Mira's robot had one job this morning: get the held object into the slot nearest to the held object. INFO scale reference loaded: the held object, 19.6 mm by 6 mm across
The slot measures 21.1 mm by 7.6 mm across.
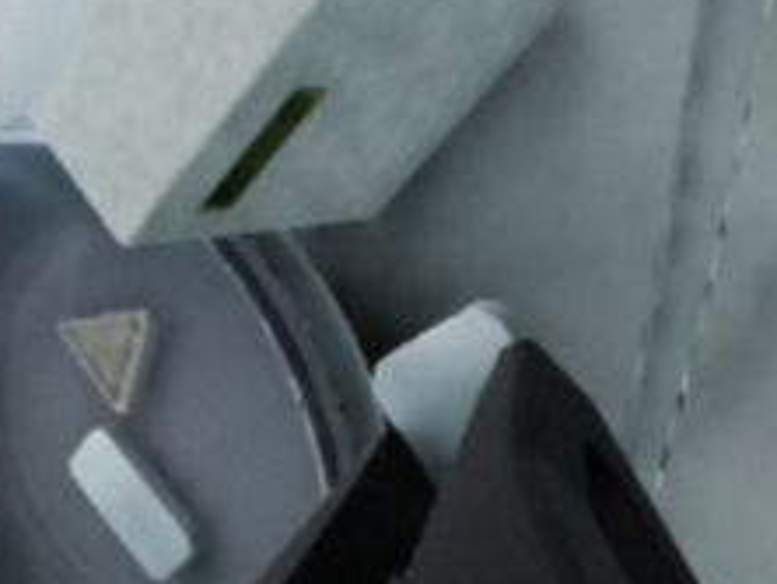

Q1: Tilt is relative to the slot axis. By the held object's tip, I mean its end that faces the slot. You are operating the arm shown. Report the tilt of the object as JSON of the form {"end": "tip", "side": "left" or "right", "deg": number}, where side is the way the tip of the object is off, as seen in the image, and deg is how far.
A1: {"end": "tip", "side": "right", "deg": 11}
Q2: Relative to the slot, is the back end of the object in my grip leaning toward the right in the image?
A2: No
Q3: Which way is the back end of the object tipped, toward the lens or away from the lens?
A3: Away from the lens
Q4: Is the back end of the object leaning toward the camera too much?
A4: No
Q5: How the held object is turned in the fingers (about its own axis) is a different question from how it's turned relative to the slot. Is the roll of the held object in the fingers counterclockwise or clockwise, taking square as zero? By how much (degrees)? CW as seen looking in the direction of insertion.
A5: counterclockwise, 1°
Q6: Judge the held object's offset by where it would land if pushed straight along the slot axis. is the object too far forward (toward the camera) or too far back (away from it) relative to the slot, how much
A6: too far forward, 4.7 mm
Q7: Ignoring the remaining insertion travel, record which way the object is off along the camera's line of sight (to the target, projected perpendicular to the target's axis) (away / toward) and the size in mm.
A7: Toward, 4.7 mm
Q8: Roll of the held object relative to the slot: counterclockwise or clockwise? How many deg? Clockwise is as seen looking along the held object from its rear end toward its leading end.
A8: counterclockwise, 1°
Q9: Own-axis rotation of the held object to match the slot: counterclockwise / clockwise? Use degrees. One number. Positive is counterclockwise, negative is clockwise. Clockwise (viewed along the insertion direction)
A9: -1
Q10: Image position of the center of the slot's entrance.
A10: x=261, y=151
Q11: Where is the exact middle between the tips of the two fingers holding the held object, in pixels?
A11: x=481, y=420
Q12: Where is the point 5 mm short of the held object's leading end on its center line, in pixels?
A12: x=451, y=366
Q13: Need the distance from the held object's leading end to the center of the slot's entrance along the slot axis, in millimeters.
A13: 33.8 mm
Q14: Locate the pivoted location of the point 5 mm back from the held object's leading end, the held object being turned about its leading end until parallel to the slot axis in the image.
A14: x=457, y=361
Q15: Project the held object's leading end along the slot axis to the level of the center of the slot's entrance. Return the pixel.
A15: x=255, y=137
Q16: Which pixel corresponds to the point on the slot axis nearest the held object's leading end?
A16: x=428, y=339
